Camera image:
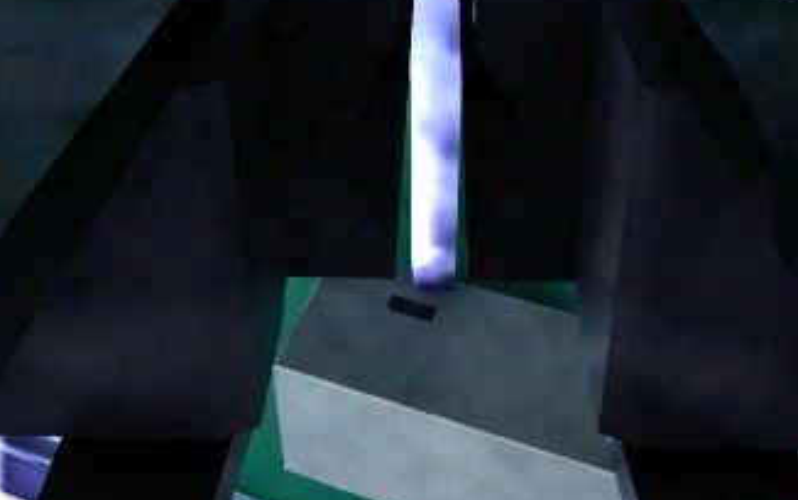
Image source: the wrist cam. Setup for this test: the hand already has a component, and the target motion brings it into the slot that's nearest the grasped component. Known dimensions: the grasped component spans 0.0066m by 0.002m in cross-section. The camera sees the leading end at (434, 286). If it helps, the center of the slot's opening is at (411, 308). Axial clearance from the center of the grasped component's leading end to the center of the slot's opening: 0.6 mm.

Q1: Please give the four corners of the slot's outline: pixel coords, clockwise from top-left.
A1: (392, 294), (437, 307), (431, 322), (386, 308)
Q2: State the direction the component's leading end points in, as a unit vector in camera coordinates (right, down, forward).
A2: [0.00, 0.80, 0.59]
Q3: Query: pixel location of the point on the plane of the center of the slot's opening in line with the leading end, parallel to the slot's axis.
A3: (433, 289)
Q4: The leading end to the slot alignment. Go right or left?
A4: Left
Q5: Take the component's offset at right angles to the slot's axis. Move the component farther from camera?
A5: No
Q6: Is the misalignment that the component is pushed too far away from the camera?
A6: Yes
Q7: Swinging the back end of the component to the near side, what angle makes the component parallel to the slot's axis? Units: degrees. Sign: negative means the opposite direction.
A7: 0
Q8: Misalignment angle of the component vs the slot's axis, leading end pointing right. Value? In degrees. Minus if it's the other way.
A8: 1
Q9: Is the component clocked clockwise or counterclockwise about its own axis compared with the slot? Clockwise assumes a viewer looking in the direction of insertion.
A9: Counterclockwise
